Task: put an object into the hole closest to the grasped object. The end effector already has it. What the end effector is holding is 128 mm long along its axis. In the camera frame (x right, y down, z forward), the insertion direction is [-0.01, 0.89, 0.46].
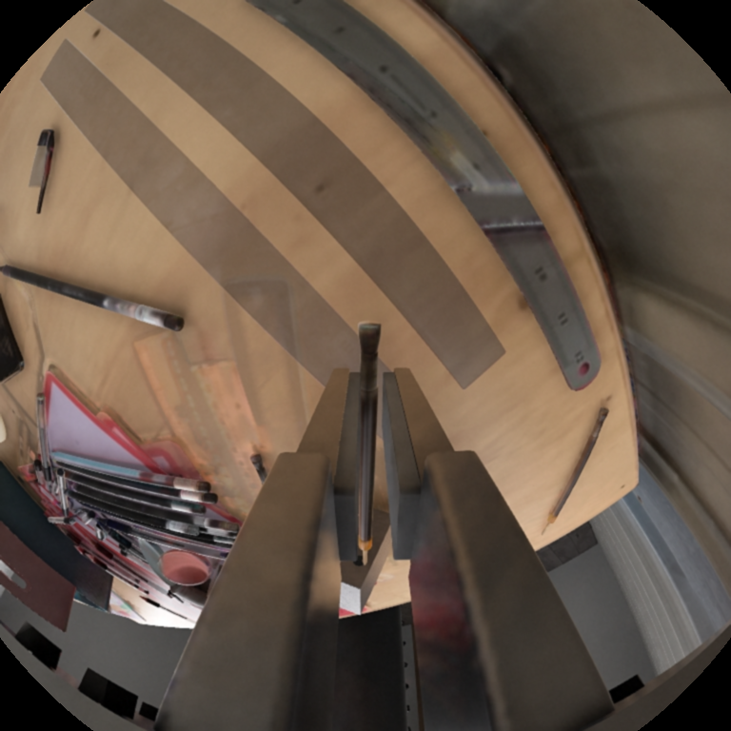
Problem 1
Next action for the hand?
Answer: Move the object 3.0 mm to the left and 3.1 mm further from the camera. Then guide it straight in.
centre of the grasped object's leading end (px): (364, 564)
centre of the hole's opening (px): (359, 560)
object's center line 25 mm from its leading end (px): (365, 541)
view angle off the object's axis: 26°
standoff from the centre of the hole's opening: 1.7 mm
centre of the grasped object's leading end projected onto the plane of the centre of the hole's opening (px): (364, 565)
